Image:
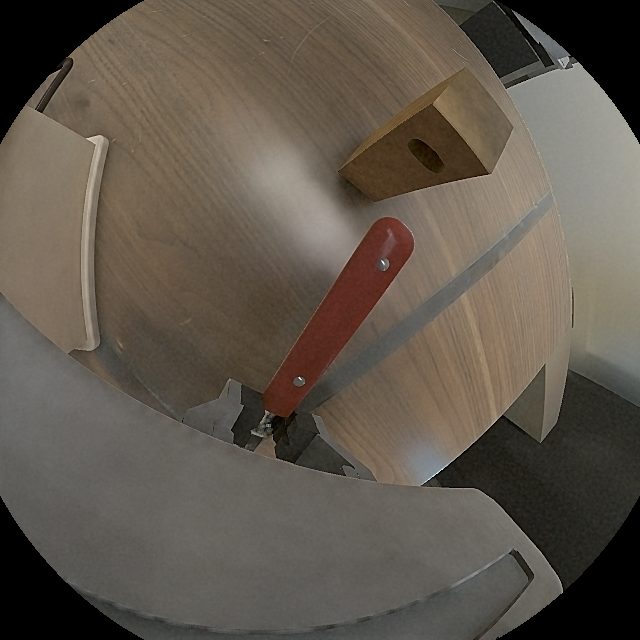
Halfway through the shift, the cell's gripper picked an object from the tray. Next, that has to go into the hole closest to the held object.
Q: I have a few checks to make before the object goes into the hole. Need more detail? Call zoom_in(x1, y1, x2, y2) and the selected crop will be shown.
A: zoom_in(240, 50, 570, 380)
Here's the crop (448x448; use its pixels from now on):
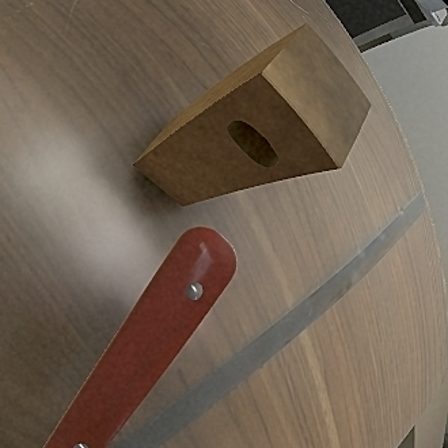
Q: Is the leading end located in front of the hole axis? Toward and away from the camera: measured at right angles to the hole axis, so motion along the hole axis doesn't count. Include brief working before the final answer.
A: Leading end at [220, 236], hole at [253, 144]
Gap along the axis ≈ 33.5 mm
Pushed straight in, it lands at [275, 155]
Its miss has a component of 3.7 px toward the viewer
Scale that way ≈ 1.98 px/mm
Offset = 3.7 / 1.98 = 1.9 mm
Answer: Yes
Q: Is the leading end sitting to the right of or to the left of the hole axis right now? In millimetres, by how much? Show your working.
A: Leading end at [220, 236], hole at [253, 144]
Gap along the axis ≈ 33.5 mm
Pushed straight in, it lands at [275, 155]
Its miss has a component of 24.5 px to the right
Scale that way ≈ 3.47 px/mm
Offset = 24.5 / 3.47 = 7.1 mm
Answer: Right, 7.1 mm
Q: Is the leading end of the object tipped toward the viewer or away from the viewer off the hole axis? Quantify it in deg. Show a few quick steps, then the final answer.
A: If it were straight, the object would be seen about 67° from end-on
It's seen about 71° from end-on
Its back end leans 71 - 67 = 4° away from the viewer, so its leading end points toward the viewer
Answer: Toward, 4 deg
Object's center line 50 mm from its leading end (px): [111, 396]
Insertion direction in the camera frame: [0.57, -0.81, -0.10]
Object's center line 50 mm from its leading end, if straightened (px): [108, 397]
